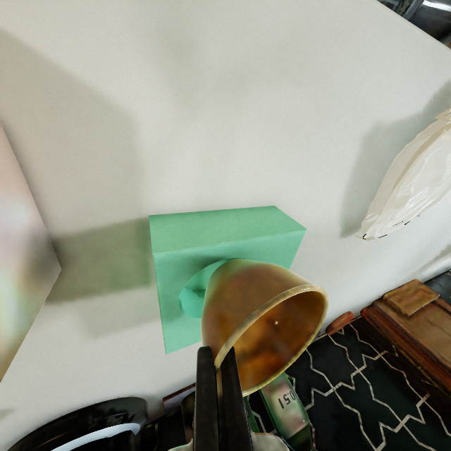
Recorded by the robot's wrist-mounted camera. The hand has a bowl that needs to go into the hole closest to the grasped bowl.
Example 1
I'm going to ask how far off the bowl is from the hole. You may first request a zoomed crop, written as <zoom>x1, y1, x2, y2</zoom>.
<zoom>120, 180, 350, 410</zoom>
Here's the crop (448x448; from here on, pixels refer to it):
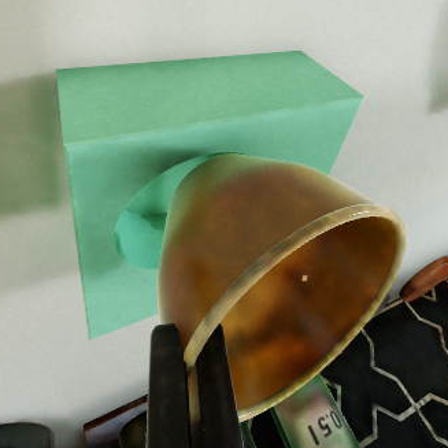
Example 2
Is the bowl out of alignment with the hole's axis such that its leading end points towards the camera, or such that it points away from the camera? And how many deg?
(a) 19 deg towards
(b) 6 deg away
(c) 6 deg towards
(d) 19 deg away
b
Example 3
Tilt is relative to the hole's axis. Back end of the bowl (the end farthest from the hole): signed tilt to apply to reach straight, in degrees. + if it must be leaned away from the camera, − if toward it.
6°
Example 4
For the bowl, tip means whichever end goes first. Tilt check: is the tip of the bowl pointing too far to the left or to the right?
left
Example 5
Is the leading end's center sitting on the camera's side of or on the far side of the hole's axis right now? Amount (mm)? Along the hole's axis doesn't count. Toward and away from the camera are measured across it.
13.0 mm to the camera's side
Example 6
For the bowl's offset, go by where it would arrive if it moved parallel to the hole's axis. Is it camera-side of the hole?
Yes.
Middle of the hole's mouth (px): [198, 215]
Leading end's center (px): [212, 194]
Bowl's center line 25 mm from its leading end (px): [250, 244]
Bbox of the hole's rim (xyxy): [113, 152, 269, 269]
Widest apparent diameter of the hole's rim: 170 px
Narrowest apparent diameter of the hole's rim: 95 px
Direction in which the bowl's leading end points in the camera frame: [-0.46, -0.40, 0.80]
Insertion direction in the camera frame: [-0.38, -0.52, 0.76]
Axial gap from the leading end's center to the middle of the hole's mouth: 3.2 mm
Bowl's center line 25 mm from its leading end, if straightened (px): [244, 253]
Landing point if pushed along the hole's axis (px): [209, 187]
